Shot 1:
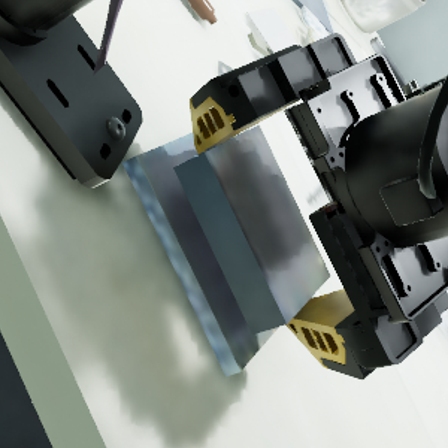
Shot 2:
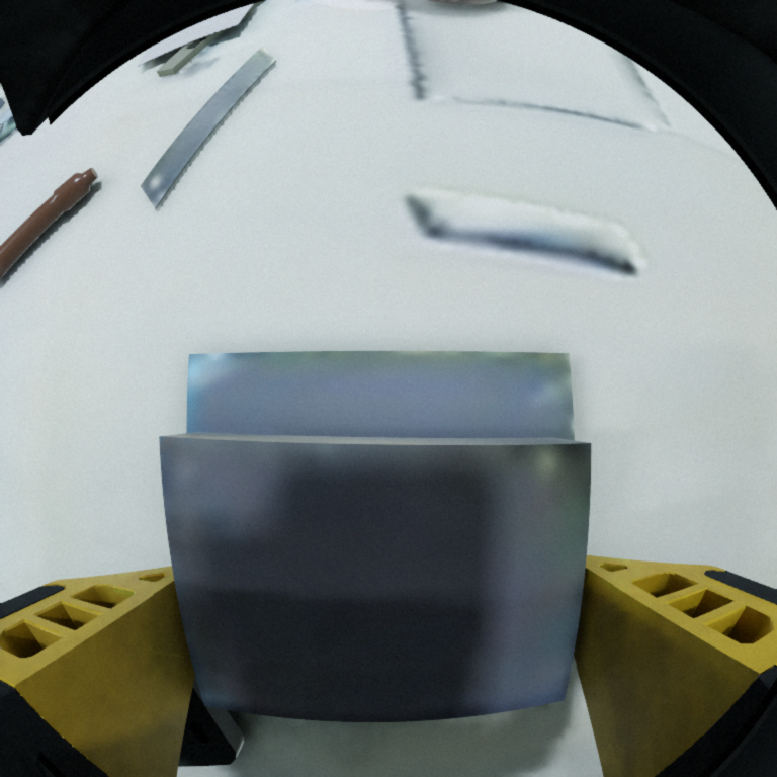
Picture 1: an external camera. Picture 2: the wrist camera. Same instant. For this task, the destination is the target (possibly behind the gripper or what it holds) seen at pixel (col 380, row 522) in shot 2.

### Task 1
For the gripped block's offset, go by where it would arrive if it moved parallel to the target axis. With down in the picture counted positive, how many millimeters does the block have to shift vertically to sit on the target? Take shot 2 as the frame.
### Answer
-9.2 mm
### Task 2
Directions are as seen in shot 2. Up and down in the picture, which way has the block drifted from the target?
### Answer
Down
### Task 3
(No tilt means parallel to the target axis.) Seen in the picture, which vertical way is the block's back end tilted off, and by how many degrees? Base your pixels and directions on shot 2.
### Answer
Down, 4°
